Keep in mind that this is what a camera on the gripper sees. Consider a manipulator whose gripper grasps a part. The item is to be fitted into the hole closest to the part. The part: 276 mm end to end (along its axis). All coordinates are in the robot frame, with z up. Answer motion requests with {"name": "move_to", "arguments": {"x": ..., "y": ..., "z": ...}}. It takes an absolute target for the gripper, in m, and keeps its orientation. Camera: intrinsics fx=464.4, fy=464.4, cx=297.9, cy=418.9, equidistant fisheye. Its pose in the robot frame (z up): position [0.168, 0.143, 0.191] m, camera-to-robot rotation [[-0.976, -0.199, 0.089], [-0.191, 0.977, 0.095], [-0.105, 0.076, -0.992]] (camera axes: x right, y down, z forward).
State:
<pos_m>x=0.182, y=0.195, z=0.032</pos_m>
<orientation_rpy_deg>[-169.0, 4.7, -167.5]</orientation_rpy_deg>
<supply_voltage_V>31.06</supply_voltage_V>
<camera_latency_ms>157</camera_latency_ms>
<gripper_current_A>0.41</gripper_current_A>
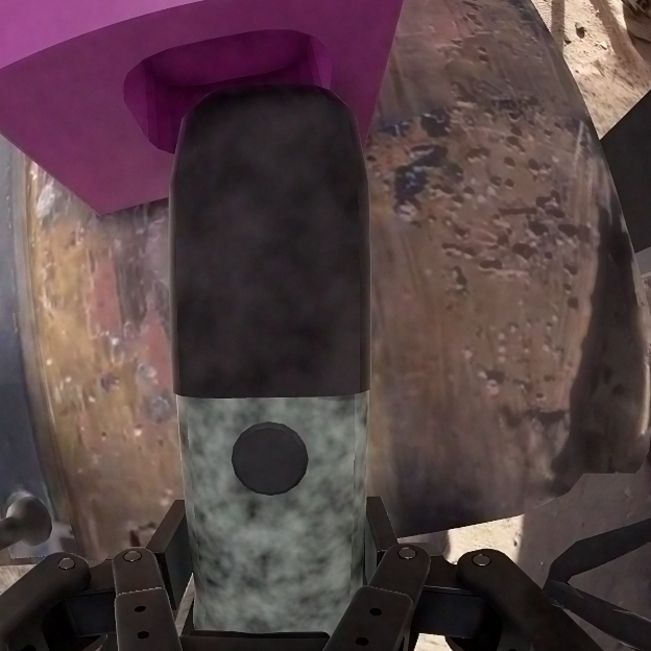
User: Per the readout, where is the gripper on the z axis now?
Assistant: 0.032 m
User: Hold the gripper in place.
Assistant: {"name": "move_to", "arguments": {"x": 0.182, "y": 0.195, "z": 0.032}}
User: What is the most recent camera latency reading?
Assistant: 157 ms
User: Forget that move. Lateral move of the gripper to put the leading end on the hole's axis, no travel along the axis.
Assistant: {"name": "move_to", "arguments": {"x": 0.192, "y": 0.199, "z": 0.036}}
